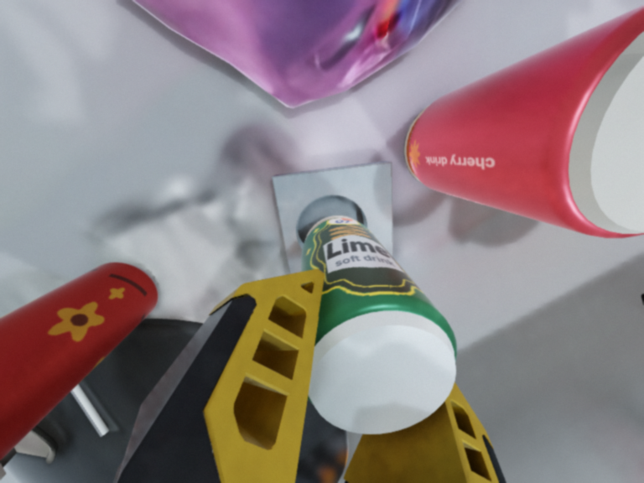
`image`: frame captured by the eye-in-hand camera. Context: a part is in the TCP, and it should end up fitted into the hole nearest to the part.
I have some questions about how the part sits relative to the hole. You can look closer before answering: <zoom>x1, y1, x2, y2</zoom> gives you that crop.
<zoom>200, 130, 500, 430</zoom>
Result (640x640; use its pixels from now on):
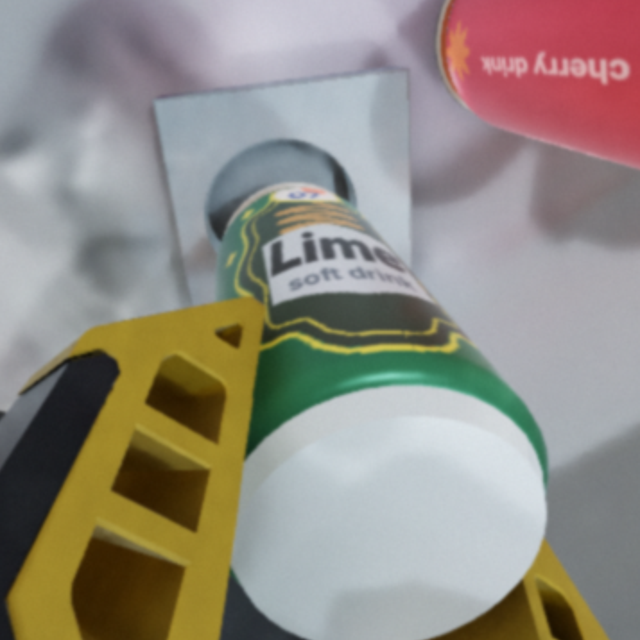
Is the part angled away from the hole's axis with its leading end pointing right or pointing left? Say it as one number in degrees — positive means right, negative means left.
-1
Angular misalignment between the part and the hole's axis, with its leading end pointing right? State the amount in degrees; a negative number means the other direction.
-1
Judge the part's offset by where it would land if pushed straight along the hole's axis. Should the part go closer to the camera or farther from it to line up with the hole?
Closer
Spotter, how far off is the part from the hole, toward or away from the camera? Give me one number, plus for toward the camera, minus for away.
-13.9 mm
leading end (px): (292, 250)
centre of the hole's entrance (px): (281, 215)
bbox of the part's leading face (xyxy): [222, 182, 361, 311]
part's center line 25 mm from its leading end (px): (301, 277)
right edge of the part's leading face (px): (360, 231)
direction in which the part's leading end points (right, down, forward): [-0.06, -0.34, 0.94]
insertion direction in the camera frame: [-0.04, -0.35, 0.94]
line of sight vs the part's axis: 22°
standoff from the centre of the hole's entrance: 1.4 mm
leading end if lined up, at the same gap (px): (281, 216)
